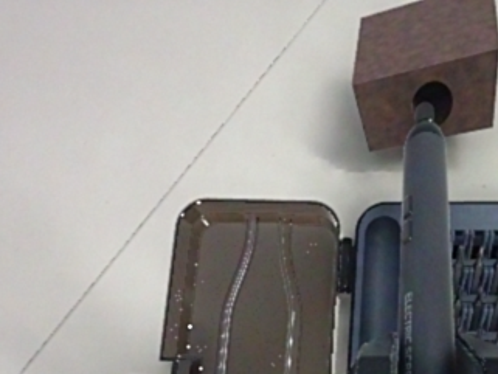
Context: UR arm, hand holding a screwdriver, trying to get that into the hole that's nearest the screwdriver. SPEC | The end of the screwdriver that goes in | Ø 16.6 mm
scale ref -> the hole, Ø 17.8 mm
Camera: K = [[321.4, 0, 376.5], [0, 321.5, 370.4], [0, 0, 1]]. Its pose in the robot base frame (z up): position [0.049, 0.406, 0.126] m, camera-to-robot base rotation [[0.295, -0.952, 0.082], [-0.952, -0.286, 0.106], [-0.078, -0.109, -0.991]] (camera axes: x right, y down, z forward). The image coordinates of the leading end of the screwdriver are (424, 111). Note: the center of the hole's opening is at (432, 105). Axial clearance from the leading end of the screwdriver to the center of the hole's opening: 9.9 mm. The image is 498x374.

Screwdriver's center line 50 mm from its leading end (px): (425, 205)
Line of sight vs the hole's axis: 30.6 deg
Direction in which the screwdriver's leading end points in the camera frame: [0.05, -0.94, 0.35]
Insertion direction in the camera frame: [0.06, -0.94, 0.34]
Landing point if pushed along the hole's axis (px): (424, 95)
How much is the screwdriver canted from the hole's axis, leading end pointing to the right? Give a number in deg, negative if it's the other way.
-0.9
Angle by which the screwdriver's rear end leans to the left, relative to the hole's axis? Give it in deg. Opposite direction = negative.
-0.9
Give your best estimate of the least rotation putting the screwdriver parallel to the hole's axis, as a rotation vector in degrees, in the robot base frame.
[0, 0, -1]
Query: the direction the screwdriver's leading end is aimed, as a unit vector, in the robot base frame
[0.93, 0.26, -0.25]
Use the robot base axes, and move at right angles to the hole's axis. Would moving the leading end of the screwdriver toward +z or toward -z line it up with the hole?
-z
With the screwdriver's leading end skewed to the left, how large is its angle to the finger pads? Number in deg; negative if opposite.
0.0
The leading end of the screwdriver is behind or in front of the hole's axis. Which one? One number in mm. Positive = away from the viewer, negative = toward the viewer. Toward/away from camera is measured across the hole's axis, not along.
-4.1
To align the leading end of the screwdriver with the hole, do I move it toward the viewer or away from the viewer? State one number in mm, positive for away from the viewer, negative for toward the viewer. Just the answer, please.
4.1
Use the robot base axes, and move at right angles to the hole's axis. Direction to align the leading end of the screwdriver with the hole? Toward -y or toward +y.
-y
